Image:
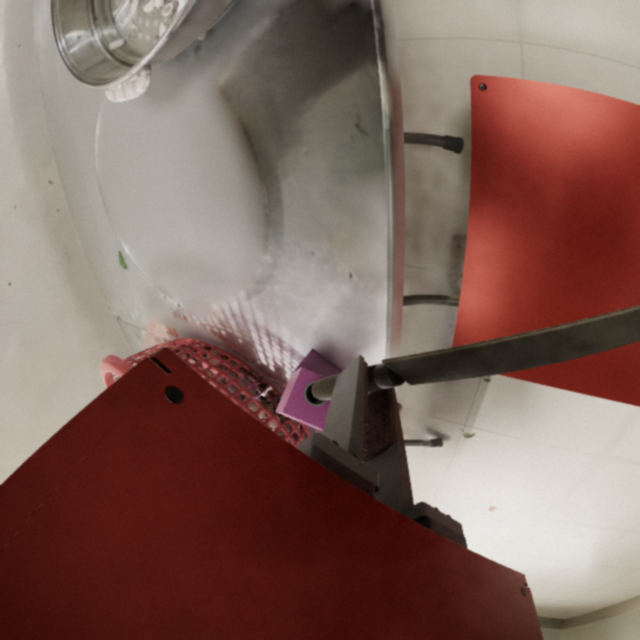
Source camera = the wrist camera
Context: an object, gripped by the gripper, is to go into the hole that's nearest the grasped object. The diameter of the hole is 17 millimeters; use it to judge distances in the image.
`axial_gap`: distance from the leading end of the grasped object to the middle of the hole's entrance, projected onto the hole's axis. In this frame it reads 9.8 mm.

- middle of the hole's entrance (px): (316, 393)
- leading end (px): (320, 390)
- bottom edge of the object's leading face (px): (320, 399)
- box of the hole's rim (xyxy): [306, 382, 327, 404]
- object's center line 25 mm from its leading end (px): (334, 387)
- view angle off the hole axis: 13 deg
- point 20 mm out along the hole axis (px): (323, 392)
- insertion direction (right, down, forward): [-0.23, 0.26, 0.94]
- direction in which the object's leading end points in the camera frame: [-0.40, 0.28, 0.87]
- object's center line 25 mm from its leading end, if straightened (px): (328, 388)
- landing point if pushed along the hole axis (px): (317, 390)
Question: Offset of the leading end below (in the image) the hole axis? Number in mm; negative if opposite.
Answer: -2.3
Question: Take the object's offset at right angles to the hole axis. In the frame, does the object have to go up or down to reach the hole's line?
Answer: It has to go down in the frame.
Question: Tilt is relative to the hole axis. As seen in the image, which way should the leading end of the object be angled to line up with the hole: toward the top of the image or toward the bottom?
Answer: top
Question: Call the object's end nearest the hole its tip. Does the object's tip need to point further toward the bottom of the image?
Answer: No
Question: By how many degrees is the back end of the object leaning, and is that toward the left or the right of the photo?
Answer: 10°, toward the right.
